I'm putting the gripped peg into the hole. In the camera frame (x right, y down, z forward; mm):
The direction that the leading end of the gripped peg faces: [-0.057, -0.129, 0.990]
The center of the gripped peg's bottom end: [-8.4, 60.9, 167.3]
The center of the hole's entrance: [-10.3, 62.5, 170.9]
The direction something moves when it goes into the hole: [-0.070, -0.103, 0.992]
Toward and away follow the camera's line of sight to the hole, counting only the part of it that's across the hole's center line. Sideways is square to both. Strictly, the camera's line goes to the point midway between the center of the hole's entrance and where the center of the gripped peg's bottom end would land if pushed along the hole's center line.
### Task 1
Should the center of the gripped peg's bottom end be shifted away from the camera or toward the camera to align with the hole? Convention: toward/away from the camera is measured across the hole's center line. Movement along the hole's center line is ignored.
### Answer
Away

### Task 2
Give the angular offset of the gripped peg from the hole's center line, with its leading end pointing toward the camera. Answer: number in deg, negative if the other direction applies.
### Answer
1

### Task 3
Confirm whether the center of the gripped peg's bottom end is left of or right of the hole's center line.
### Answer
Right

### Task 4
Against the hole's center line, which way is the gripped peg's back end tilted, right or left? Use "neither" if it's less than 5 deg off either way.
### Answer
neither
